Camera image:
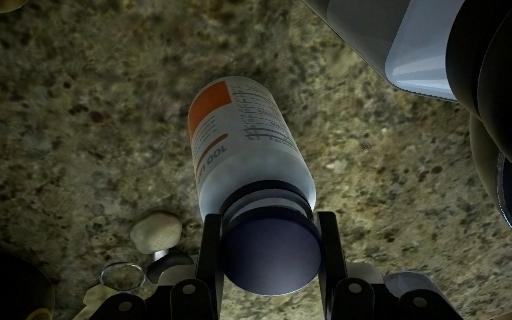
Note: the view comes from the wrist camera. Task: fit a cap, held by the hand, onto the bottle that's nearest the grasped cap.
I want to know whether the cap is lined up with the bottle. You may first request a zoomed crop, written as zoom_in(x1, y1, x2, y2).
zoom_in(220, 160, 370, 310)
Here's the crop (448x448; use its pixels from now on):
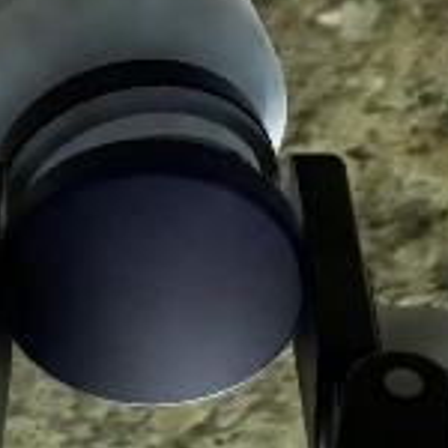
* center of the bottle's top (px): (149,235)
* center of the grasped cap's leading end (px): (151,261)
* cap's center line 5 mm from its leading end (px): (152,287)
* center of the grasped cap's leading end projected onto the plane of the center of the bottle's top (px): (144,237)
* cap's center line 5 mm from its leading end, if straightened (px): (160,289)
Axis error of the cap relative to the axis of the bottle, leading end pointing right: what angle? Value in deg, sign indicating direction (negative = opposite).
+10.1
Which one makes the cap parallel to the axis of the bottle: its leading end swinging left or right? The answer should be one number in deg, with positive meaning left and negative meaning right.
+10.1
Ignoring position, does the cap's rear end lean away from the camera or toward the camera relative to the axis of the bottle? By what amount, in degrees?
toward, 5.8°
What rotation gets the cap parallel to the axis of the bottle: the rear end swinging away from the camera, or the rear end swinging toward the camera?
away
